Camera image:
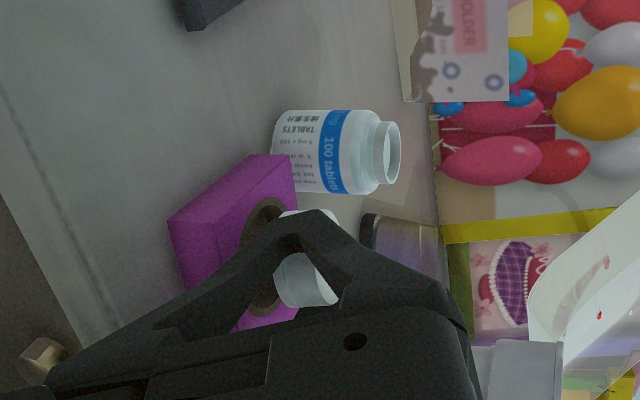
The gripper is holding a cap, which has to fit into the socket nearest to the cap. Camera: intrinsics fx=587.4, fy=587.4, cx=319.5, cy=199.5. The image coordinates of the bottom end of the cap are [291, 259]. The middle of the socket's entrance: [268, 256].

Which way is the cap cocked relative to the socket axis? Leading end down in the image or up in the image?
Down
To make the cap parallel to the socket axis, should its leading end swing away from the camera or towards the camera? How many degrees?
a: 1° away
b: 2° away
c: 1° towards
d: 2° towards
b
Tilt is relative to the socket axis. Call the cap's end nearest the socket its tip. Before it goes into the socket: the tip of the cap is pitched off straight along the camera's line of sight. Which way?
Toward the lens
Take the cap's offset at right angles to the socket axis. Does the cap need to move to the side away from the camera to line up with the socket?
Yes
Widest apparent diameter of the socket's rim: 104 px
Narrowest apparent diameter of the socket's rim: 48 px
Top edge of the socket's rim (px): [273, 205]
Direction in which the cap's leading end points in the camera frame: [-0.94, 0.09, 0.34]
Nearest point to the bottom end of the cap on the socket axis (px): [294, 258]
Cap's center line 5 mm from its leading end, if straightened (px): [307, 260]
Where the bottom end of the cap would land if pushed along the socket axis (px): [265, 256]
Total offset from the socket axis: 0.0021 m
